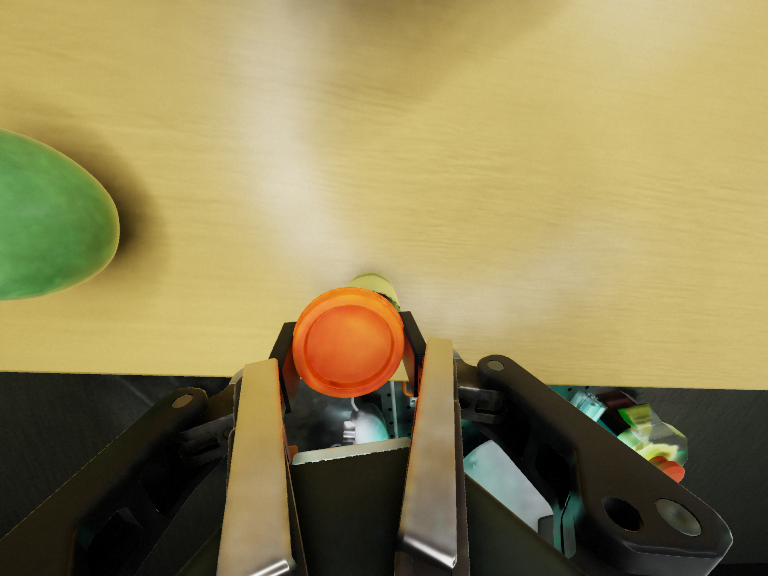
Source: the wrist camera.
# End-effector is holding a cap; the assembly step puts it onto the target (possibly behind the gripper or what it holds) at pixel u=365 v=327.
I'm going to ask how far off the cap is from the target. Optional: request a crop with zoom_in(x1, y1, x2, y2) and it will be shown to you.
zoom_in(260, 230, 450, 420)
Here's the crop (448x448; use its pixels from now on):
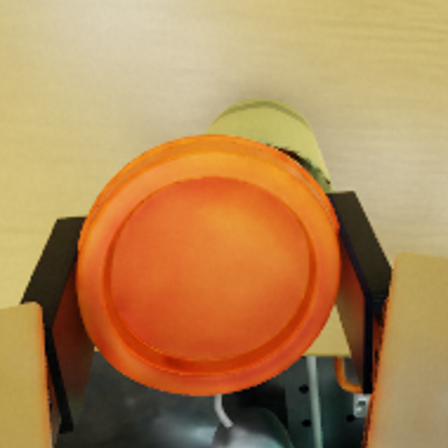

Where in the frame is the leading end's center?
[210, 262]

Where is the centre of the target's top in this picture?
[247, 228]

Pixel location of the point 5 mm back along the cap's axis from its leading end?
[209, 274]

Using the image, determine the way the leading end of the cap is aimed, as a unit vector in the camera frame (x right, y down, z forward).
[-0.10, -0.26, 0.96]

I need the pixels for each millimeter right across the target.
4.2

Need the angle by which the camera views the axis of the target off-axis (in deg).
30

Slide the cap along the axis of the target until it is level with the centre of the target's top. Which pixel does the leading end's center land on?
[215, 205]

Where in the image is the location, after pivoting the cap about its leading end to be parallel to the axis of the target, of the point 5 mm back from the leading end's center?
[209, 276]

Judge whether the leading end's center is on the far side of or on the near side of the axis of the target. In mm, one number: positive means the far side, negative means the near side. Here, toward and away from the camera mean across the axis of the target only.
-6.1

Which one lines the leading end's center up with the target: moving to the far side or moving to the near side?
Far side

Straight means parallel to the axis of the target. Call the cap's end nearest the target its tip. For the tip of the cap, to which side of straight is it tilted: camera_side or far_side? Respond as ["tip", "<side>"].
["tip", "far_side"]

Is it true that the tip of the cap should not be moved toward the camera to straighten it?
No

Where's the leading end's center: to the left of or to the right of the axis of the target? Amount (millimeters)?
7.8 mm left

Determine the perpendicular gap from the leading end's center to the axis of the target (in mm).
9.9
